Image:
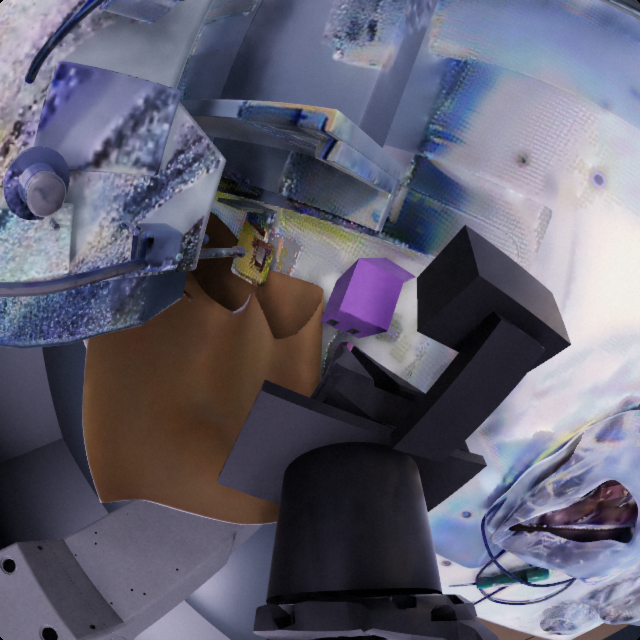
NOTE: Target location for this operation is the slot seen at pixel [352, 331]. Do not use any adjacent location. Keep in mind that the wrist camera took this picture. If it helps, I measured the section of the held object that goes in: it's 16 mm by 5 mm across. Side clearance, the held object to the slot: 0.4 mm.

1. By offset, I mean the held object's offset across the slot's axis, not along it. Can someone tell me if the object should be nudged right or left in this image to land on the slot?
It should be nudged right.
